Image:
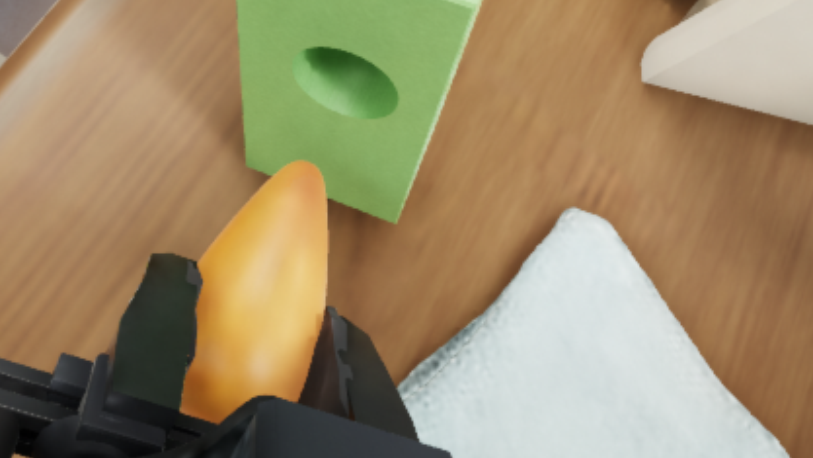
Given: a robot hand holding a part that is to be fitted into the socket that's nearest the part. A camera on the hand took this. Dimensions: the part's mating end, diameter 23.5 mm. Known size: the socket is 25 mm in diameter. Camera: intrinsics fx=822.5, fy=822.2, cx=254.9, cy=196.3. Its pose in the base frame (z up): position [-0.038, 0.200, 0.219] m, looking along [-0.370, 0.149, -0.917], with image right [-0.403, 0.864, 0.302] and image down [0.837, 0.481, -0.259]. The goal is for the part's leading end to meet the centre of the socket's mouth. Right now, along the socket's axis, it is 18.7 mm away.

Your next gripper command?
Swing the part's rear end 4 degrees left and 11 degrees closer to the camera, pivoting on its leading end. Move the part 4.1 mm closer to the camera. Then push it straight in.

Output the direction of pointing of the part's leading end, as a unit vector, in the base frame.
[-0.98, -0.10, 0.18]

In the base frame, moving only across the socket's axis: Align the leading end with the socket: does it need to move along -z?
no

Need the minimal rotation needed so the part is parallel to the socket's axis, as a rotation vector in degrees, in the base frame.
[0, -10, -6]

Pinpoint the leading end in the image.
(308, 162)

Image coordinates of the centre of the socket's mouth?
(344, 84)

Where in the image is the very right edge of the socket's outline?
(396, 108)

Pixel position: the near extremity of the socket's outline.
(357, 55)

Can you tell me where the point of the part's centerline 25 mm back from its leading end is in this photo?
(267, 269)

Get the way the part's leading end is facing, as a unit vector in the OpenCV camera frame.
[0.36, -0.92, 0.18]

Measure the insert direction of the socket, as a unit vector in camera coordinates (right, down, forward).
[0.40, -0.84, 0.37]

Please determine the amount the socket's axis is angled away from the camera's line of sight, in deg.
59

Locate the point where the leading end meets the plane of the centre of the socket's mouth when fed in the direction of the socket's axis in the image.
(340, 93)
